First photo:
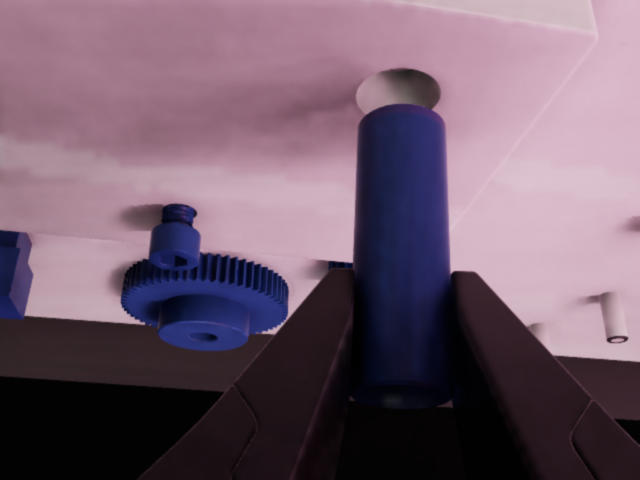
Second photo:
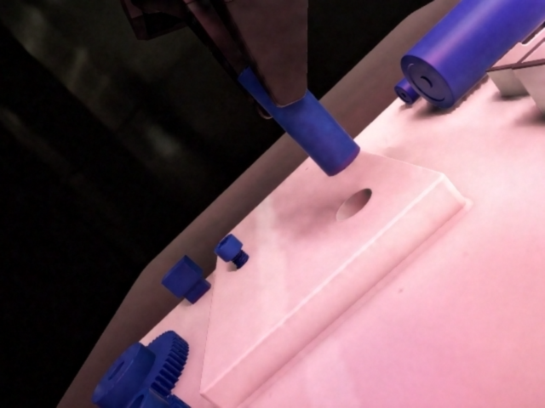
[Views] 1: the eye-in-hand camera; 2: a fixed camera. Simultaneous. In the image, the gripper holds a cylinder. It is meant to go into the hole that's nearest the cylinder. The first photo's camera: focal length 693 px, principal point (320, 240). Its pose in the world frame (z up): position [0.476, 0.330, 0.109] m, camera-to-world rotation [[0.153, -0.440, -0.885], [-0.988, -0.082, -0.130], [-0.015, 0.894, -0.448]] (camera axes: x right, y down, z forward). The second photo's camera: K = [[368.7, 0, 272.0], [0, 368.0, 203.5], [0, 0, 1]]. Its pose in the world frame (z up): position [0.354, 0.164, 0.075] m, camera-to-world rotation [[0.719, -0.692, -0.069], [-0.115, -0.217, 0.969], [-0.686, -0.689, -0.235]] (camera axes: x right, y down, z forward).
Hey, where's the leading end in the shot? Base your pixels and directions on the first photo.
(401, 128)

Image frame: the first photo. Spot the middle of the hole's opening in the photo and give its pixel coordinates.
(398, 96)

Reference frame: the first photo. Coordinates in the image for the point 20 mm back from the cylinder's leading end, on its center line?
(401, 225)

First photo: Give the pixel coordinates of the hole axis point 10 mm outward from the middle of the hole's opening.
(399, 137)

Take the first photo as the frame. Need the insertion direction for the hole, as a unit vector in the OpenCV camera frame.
[0.02, -0.89, 0.45]

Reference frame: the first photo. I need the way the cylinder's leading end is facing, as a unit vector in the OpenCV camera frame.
[0.05, -0.90, 0.44]

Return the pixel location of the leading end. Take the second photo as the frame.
(344, 162)

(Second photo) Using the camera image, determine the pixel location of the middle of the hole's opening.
(353, 204)

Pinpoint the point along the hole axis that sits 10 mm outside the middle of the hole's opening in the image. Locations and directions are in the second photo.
(336, 185)

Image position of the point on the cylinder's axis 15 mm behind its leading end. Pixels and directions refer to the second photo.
(317, 133)

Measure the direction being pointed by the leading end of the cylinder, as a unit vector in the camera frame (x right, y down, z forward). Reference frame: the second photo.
[0.70, 0.69, 0.20]

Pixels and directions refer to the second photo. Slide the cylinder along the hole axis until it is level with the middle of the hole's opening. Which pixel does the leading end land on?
(367, 188)

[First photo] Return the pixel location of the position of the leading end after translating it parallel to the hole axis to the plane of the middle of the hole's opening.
(398, 68)

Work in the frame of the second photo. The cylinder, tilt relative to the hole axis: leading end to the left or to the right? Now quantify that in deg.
1 degree right

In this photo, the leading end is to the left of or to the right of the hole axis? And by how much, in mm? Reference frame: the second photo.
8.0 mm right

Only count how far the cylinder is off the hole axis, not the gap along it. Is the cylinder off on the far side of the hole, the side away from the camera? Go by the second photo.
Yes

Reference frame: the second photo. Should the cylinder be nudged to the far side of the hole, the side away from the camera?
No

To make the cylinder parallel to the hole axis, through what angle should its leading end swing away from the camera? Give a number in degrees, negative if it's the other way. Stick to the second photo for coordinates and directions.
2
